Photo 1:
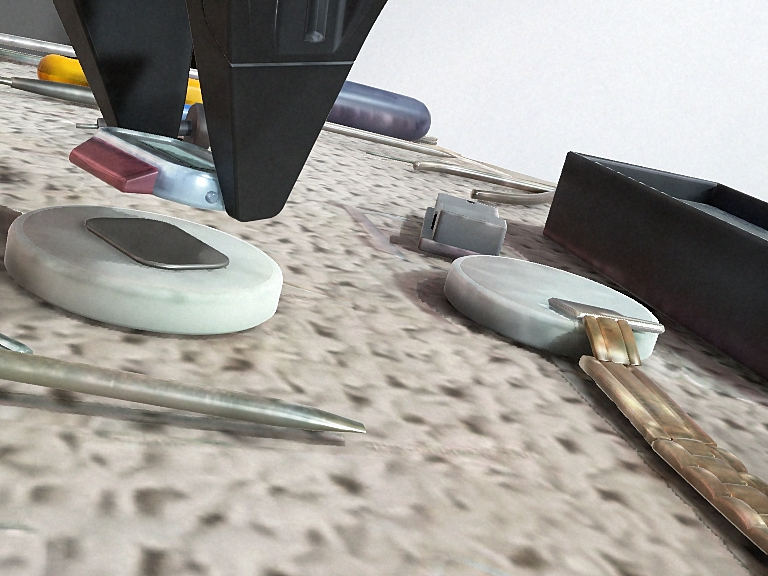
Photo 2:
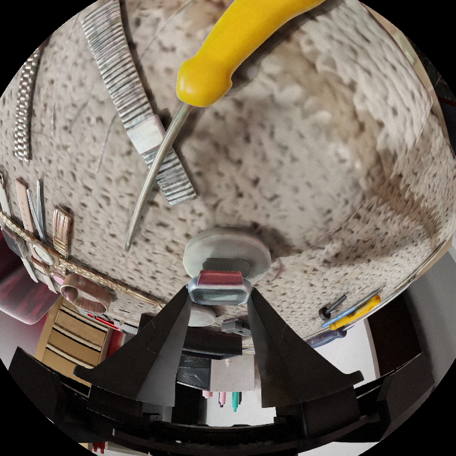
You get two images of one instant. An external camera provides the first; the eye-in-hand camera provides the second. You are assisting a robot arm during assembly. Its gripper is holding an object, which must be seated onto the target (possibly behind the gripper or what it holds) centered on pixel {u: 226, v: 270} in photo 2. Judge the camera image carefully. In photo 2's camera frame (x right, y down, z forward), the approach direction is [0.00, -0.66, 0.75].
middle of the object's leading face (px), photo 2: (219, 286)
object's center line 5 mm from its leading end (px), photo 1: (181, 165)
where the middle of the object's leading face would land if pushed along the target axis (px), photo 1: (164, 245)
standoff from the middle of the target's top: 12.3 mm
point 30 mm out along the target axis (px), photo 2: (225, 314)
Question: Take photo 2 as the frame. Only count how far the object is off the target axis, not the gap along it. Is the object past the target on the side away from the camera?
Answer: No
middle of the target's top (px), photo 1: (157, 239)
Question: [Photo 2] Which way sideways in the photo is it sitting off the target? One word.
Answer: left
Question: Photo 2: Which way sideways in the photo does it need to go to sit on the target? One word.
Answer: right
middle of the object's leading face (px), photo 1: (175, 188)
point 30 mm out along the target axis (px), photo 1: (184, 99)
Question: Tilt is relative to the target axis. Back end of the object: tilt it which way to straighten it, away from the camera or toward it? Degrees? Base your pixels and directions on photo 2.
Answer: Toward the camera, 5°
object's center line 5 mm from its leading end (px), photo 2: (219, 294)
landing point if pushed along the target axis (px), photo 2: (220, 269)
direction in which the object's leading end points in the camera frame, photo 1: [-0.30, 0.93, 0.21]
